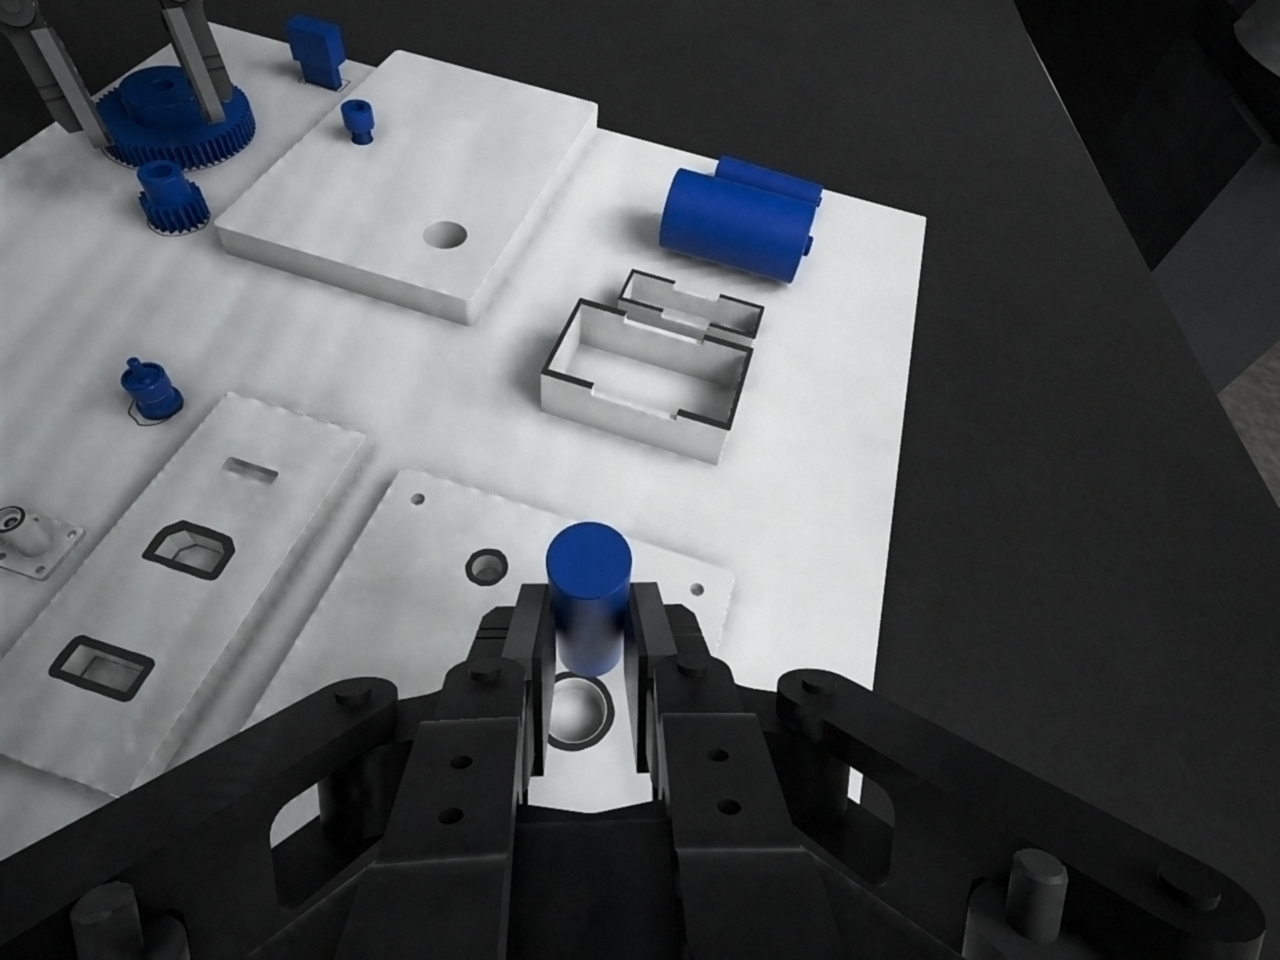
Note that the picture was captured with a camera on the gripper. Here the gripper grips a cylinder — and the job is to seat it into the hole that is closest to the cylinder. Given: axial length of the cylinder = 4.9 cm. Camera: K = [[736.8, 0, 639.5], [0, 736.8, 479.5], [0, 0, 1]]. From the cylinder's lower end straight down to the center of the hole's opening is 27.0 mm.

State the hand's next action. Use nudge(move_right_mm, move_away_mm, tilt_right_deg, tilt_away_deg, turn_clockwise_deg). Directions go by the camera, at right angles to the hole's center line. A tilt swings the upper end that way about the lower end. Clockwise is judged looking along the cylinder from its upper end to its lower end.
nudge(-2.2, -7.6, 3, 3, 0)
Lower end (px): (590, 645)
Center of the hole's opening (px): (573, 709)
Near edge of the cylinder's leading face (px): (586, 677)
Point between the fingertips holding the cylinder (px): (589, 639)
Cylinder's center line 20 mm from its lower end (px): (589, 615)
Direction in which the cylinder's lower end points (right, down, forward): [-0.05, 0.52, 0.85]
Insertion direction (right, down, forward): [-0.11, 0.56, 0.82]
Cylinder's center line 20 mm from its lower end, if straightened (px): (595, 611)
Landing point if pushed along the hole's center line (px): (585, 682)
